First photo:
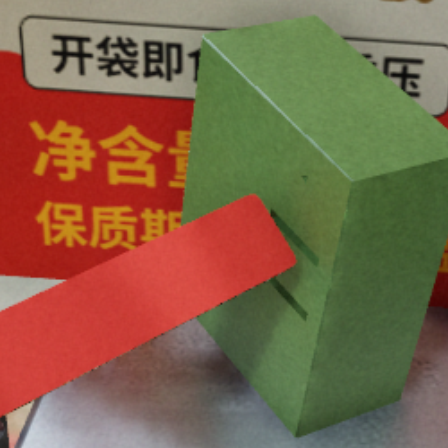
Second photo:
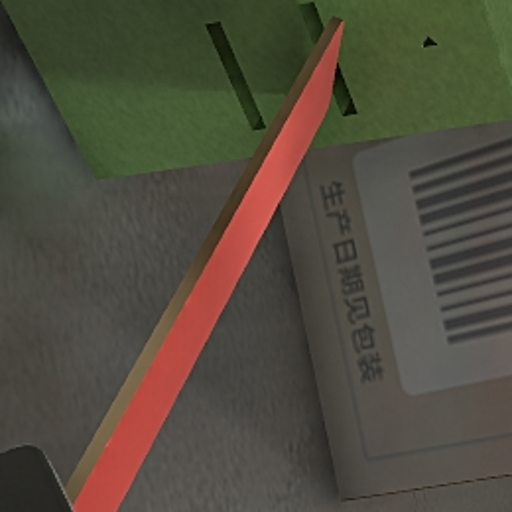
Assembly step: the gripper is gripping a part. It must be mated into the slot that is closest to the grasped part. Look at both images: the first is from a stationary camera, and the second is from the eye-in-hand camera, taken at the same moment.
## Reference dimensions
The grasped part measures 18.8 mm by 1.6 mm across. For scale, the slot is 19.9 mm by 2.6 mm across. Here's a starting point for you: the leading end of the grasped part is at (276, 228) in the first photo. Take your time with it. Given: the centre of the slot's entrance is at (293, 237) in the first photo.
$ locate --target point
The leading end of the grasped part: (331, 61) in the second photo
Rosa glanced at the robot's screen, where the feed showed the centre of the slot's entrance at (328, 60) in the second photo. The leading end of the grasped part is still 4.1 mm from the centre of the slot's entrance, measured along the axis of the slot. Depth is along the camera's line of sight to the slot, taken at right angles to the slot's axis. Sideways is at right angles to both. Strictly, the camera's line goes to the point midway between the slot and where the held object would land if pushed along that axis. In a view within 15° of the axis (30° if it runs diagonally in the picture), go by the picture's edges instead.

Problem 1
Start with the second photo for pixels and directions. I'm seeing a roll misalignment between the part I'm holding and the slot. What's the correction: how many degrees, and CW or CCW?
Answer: 31° CCW
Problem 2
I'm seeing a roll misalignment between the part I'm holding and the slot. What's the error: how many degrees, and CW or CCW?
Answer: 31° CW
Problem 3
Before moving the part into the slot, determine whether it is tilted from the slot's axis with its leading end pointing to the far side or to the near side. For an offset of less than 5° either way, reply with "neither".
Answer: near side
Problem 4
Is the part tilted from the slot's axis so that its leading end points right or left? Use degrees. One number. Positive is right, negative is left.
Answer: 0
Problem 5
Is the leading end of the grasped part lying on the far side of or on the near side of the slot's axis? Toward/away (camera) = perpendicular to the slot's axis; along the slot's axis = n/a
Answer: near side
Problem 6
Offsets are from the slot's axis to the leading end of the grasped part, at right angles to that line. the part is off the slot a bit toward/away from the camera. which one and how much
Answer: toward, 3.0 mm
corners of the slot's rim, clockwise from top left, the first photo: (271, 208), (319, 258), (317, 267), (269, 217)
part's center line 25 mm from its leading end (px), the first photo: (186, 272)
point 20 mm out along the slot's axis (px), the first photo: (218, 258)
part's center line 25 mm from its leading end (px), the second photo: (268, 178)
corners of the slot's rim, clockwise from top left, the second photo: (297, 4), (313, 1), (357, 114), (342, 116)
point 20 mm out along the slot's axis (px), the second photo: (288, 134)
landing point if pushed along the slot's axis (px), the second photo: (339, 47)
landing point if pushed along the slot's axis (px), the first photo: (291, 224)
